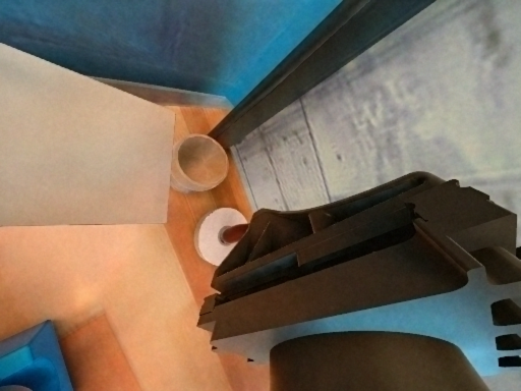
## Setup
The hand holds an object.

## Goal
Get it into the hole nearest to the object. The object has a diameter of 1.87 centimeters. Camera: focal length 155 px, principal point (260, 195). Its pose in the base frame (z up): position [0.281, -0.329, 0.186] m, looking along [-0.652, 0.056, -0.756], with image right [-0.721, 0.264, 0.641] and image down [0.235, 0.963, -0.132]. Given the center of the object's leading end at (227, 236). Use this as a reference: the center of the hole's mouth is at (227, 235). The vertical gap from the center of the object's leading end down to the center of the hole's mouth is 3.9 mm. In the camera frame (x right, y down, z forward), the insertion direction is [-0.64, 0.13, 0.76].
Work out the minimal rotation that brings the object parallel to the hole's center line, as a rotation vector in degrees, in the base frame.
[-10, 12, 0]

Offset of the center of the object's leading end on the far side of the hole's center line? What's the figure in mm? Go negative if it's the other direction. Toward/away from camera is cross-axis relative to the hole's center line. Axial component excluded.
-2

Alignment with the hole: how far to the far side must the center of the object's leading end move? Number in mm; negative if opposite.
2

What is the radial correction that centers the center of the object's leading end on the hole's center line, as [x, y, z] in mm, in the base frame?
[-2.1, 0.3, 0.0]

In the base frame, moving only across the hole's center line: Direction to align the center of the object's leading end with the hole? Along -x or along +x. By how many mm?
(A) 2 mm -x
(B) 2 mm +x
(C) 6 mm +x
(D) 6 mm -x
A

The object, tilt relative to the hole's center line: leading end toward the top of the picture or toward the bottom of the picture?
down

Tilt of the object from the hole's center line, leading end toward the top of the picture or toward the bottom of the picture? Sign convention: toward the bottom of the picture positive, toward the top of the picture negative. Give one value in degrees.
15

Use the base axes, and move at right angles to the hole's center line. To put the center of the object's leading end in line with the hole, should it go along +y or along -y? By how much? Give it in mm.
0 mm

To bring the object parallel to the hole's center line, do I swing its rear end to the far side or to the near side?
near side

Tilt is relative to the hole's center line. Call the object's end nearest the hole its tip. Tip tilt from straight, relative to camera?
6° toward the camera.
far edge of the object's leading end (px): (232, 237)
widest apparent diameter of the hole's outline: 17 px
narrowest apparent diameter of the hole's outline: 14 px
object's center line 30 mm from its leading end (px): (244, 231)
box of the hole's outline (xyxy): [219, 227, 234, 244]
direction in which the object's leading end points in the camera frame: [-0.73, 0.34, 0.60]
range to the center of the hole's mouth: 19.4 cm
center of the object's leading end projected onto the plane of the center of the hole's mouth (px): (225, 236)
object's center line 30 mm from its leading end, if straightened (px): (241, 238)
